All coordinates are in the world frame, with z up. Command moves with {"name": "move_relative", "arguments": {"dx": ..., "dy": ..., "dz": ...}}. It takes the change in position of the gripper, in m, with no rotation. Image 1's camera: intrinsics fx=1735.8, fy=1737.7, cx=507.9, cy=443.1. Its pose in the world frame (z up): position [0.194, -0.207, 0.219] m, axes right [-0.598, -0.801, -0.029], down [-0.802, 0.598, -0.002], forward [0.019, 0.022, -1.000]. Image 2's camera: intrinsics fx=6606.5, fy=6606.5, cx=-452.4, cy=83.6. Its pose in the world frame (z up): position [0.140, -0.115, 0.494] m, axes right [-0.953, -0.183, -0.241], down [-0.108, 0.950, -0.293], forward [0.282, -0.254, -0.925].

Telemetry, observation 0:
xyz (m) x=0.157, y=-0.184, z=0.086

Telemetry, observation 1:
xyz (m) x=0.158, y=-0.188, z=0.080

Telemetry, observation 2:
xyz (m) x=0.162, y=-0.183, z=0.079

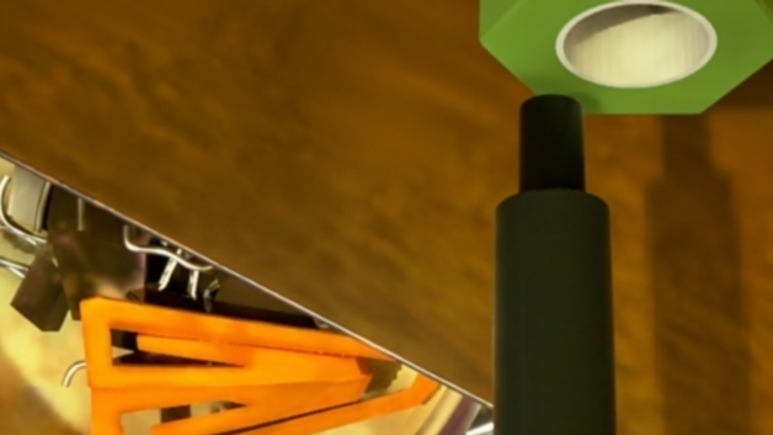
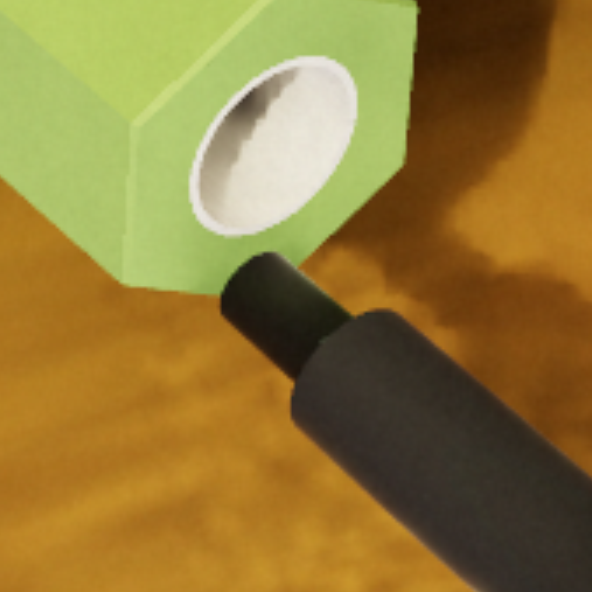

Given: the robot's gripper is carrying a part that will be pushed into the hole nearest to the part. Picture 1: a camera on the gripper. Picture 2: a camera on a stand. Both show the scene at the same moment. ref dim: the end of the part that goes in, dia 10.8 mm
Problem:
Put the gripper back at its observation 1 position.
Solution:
{"name": "move_relative", "arguments": {"dx": -0.004, "dy": -0.005, "dz": 0.001}}

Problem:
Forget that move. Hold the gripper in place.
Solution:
{"name": "move_relative", "arguments": {"dx": 0.000, "dy": 0.000, "dz": 0.000}}
